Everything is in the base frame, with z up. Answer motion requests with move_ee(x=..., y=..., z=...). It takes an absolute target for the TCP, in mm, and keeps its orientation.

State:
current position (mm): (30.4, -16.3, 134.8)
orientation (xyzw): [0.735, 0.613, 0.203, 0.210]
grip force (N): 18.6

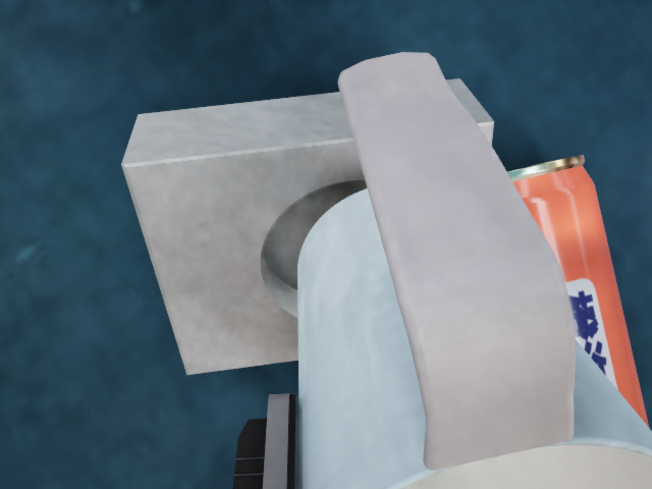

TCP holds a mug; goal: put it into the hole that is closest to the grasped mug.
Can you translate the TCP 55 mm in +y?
move_ee(x=30.4, y=38.7, z=134.8)
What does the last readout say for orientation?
[0.735, 0.613, 0.203, 0.210]
